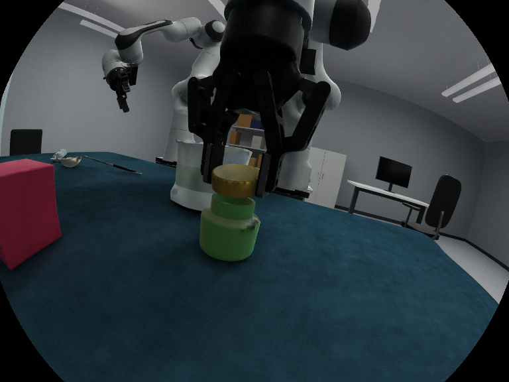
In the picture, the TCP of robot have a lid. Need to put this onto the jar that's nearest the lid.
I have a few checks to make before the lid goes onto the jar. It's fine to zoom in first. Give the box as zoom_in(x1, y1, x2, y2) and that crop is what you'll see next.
zoom_in(180, 130, 280, 230)
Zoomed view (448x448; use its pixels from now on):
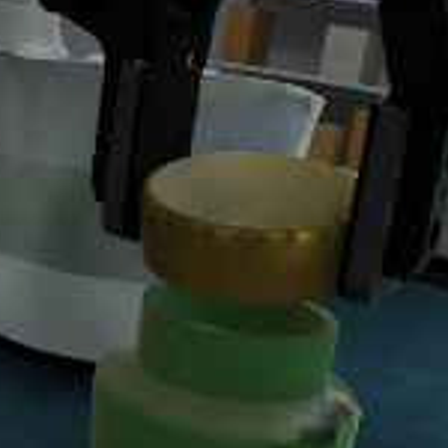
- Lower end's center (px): (254, 252)
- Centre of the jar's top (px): (241, 307)
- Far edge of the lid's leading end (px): (259, 212)
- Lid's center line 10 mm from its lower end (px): (257, 208)
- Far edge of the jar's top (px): (245, 285)
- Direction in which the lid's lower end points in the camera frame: [-0.10, 0.90, 0.43]
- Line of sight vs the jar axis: 75.1 degrees
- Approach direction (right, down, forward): [-0.18, 0.96, 0.20]
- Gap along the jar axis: 12 mm
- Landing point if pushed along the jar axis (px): (245, 308)
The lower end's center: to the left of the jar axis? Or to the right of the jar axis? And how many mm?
Right, 1 mm
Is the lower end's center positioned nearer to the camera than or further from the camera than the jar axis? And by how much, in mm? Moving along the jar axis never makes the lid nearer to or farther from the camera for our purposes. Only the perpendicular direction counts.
Unclear from this view: probably between 8 mm nearer and 3 mm further. I'd look again from closer, or from another side.
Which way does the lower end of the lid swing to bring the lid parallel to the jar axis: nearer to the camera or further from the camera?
Nearer
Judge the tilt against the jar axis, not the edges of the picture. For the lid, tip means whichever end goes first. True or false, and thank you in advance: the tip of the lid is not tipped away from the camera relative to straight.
False
